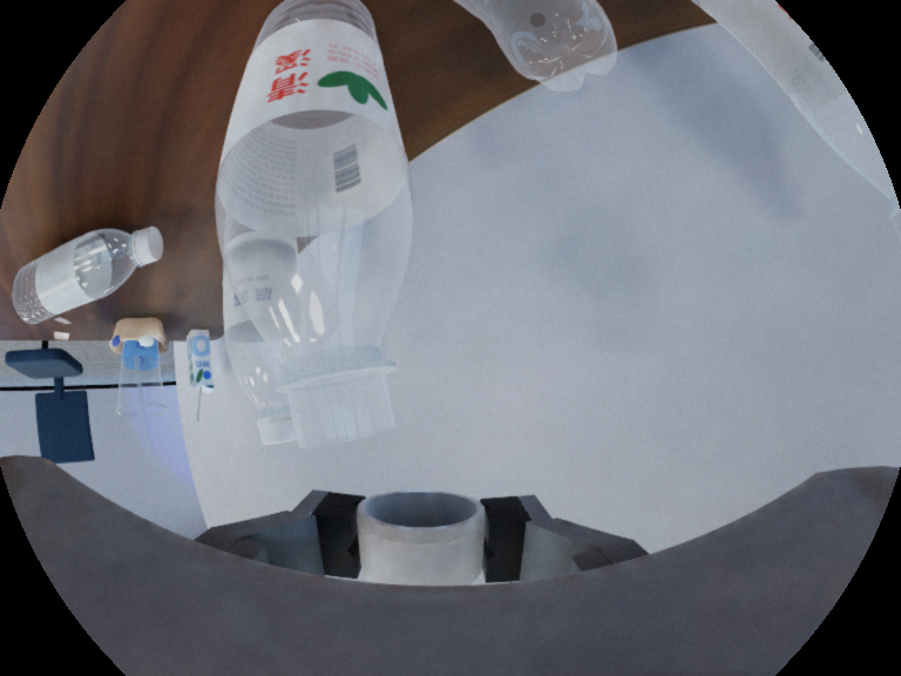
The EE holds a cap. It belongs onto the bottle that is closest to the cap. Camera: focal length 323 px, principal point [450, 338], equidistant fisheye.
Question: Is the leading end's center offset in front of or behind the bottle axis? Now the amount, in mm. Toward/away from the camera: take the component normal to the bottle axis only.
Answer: Unclear from this view: probably between 15 mm in front and 5 mm in front. A closer look or another angle would help.
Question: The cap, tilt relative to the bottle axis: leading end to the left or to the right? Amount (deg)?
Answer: 14° right
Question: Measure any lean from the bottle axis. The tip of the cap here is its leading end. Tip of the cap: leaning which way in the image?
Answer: Right
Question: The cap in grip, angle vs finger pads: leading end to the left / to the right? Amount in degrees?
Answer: 0°
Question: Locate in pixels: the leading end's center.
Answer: [421, 506]
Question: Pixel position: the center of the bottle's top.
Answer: [335, 383]
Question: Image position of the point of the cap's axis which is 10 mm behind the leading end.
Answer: [421, 542]
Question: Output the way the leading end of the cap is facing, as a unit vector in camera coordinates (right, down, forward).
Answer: [0.01, -0.98, 0.20]
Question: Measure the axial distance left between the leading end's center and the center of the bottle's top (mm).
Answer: 35
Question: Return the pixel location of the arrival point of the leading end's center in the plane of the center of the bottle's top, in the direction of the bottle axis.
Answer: [386, 369]
